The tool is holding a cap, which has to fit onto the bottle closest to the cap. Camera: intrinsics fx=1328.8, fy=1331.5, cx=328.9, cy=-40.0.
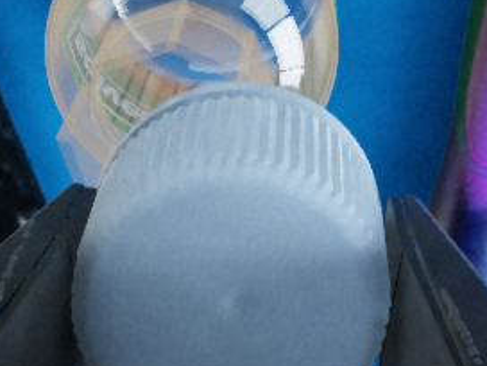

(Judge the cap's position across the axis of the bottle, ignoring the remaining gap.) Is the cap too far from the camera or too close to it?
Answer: Too far from the camera, by 1.6 mm.
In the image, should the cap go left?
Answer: Yes
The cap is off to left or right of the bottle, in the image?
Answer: Right
